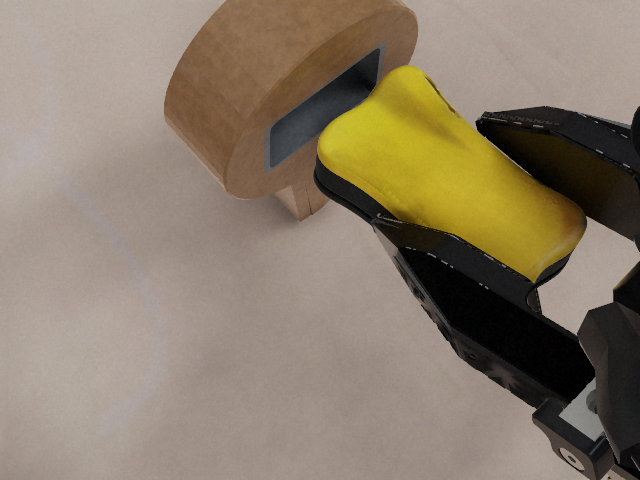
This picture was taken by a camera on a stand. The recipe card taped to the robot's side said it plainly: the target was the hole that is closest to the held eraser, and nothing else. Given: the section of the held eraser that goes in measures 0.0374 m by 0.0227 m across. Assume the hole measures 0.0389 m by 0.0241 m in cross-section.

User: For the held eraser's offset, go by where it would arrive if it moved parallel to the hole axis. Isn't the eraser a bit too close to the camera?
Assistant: Yes
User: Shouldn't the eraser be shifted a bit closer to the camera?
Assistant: No
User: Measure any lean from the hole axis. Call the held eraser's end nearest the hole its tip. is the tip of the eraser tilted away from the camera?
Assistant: no
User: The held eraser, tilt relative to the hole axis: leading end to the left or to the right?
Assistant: Left
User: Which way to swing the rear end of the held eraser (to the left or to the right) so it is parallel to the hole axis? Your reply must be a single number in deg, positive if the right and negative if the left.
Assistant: -3.6
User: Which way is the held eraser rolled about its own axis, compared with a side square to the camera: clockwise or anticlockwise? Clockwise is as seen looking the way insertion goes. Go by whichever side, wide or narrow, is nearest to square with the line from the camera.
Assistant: Clockwise
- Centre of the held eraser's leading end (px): x=353, y=115
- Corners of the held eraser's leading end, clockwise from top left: x=313, y=132, x=399, y=58, x=390, y=100, x=309, y=171
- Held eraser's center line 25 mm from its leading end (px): x=422, y=177
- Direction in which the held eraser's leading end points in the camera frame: [-0.71, -0.66, 0.24]
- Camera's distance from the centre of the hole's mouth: 31.8 cm
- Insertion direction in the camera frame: [-0.65, -0.70, 0.28]
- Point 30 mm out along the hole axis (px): x=400, y=185
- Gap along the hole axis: 8 mm
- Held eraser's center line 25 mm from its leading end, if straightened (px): x=417, y=181
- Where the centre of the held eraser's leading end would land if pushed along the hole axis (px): x=333, y=95
